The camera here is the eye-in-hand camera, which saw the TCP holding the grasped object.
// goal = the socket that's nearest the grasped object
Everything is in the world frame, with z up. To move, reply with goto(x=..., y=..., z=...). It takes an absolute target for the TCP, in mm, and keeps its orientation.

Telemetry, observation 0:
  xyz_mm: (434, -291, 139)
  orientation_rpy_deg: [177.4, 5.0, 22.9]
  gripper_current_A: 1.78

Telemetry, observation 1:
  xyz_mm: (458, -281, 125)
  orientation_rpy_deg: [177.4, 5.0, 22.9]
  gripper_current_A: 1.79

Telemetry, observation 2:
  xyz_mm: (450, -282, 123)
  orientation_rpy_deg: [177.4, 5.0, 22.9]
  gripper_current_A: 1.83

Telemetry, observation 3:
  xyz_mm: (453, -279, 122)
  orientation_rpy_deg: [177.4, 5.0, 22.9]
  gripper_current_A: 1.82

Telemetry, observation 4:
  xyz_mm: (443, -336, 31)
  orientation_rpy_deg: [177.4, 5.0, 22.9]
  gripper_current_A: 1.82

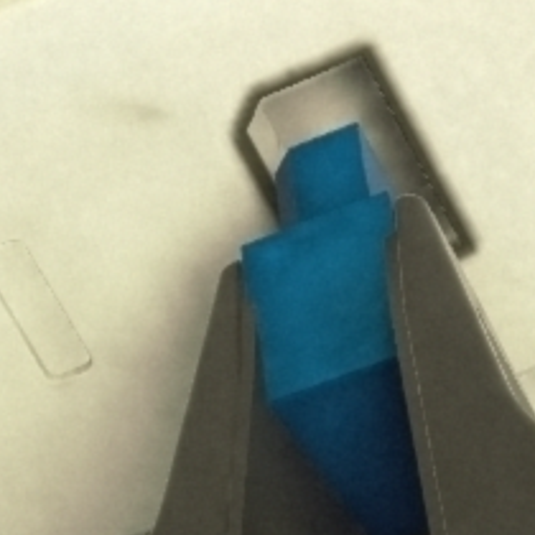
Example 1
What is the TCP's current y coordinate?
-336
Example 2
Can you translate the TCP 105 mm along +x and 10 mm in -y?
goto(x=548, y=-346, z=31)
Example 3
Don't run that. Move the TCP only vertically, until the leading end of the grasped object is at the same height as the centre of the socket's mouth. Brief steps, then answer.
Now at (443, -336, 31)
Move by (0, 0, -4)
x: 443 + 0 = 443
y: -336 + 0 = -336
z: 31 - 4 = 27
Answer: goto(x=443, y=-336, z=27)
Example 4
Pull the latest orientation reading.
[177.4, 5.0, 22.9]
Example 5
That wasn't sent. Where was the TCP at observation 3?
(453, -279, 122)
